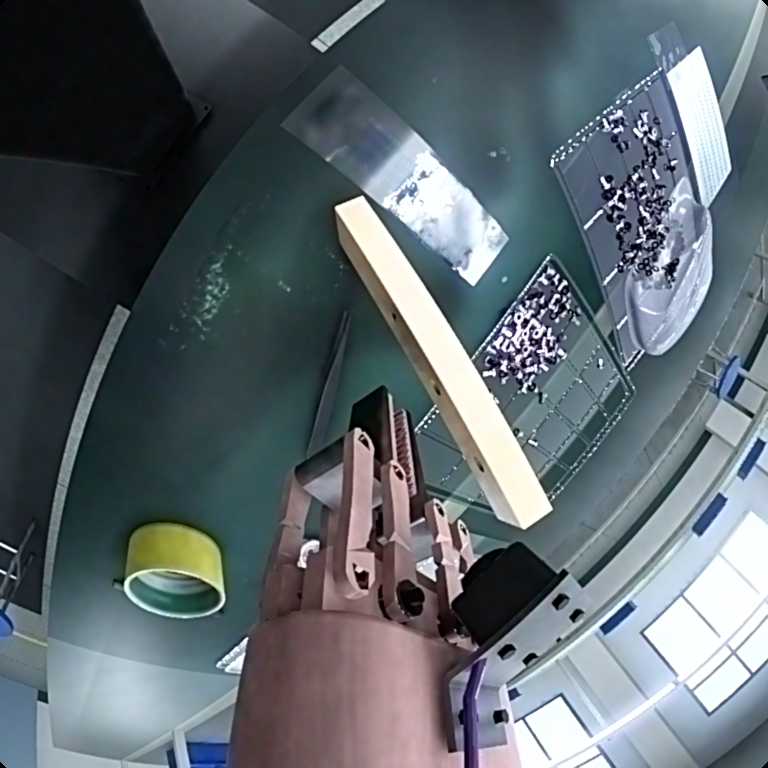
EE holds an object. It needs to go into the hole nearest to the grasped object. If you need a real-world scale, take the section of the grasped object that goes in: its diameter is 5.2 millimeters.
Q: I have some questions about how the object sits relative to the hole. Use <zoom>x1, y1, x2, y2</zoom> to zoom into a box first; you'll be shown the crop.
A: <zoom>360, 340, 460, 440</zoom>
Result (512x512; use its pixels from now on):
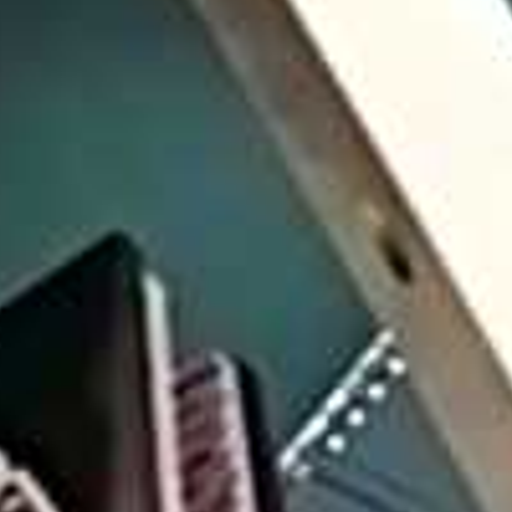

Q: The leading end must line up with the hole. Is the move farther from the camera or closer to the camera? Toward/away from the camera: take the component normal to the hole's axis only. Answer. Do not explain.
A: closer

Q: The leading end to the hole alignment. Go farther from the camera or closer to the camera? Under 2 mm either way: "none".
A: closer

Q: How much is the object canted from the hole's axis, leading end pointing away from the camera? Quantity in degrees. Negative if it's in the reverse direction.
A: -4.6

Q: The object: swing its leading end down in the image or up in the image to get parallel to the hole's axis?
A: up

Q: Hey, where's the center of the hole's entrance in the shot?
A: (387, 243)

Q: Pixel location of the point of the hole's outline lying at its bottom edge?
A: (410, 286)

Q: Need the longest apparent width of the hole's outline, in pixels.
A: 96

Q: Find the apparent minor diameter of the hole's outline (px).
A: 23

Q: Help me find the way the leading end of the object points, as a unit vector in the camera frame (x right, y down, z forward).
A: [0.94, -0.33, 0.03]

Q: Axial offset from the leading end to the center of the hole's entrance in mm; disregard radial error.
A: 23.7 mm

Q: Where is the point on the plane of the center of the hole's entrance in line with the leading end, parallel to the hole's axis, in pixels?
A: (374, 253)
